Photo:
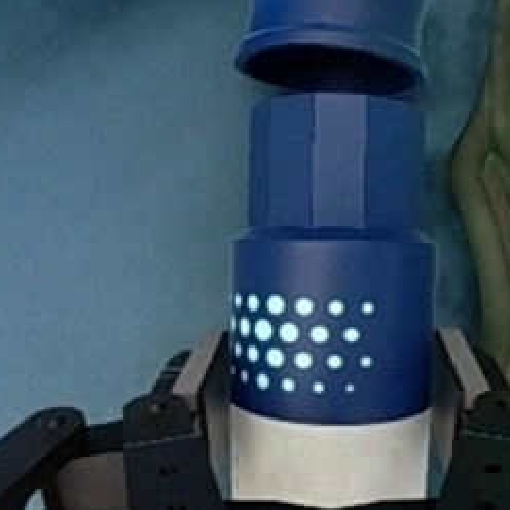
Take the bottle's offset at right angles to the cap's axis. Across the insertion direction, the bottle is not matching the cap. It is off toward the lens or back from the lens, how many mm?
Toward the lens, 5.3 mm.

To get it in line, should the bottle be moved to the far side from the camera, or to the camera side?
To the far side from the camera, 5.3 mm.

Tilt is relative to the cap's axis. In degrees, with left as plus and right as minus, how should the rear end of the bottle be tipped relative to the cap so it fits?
+4.3°

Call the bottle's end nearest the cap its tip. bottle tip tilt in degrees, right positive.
-4.3

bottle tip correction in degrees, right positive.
4.3

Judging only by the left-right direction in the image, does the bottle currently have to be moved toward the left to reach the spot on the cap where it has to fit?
Yes

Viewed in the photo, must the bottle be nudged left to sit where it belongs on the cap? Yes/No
Yes

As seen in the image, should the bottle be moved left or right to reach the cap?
Left
